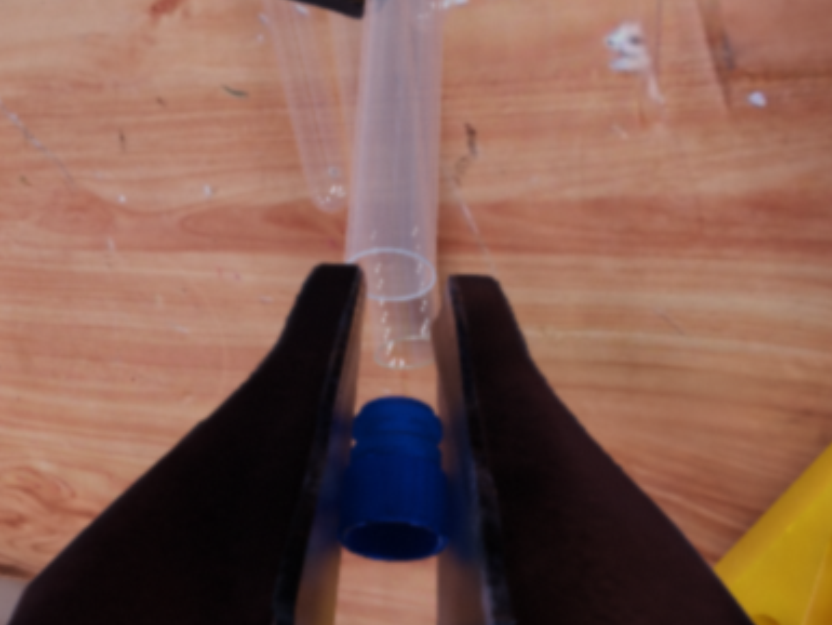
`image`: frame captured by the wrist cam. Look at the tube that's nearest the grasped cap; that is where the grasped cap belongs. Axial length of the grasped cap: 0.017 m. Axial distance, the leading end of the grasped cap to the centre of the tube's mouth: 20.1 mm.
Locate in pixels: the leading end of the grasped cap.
(397, 414)

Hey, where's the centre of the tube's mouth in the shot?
(389, 276)

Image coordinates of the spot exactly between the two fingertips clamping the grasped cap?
(400, 369)

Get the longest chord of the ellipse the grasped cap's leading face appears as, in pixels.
89 px

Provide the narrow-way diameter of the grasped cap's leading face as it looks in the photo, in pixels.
42 px

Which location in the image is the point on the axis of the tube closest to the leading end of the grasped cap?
(381, 414)

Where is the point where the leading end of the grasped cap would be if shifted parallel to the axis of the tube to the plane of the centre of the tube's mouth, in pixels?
(404, 276)

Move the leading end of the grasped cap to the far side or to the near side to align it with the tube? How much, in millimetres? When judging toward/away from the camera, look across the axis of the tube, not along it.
Far side, 0.2 mm
